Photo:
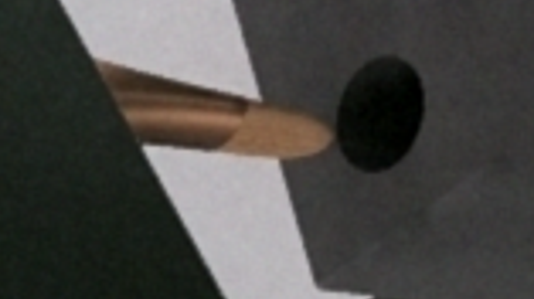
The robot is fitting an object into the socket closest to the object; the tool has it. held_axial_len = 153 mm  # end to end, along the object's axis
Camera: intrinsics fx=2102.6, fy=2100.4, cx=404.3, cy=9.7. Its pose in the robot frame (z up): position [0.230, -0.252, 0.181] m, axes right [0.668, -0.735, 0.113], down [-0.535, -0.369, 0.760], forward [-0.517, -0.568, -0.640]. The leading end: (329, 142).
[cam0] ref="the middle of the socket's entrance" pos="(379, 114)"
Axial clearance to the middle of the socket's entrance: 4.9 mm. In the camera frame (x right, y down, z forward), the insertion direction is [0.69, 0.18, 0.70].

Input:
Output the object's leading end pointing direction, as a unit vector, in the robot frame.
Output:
[0.21, -0.97, -0.08]
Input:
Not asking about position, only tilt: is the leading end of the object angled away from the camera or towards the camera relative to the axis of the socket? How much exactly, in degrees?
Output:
towards, 15°
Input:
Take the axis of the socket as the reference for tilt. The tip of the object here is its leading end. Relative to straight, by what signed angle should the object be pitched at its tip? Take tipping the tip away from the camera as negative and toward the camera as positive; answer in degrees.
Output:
-15°
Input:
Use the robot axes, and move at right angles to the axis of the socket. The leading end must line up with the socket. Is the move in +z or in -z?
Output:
-z
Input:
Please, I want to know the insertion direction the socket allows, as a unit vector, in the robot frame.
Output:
[0.00, -0.97, -0.24]
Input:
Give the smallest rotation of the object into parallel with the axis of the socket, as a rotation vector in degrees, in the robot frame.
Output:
[9, 3, -12]
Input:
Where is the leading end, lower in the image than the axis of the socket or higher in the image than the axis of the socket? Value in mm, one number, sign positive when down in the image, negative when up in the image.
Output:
3
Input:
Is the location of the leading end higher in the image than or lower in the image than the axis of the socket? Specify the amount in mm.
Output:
lower, 3 mm
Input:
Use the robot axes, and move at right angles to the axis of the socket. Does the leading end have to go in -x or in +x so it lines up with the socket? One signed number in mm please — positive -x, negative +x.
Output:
-2
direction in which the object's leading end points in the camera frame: [0.85, 0.18, 0.50]
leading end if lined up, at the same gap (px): (334, 104)
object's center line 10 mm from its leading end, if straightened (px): (228, 123)
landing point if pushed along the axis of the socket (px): (374, 150)
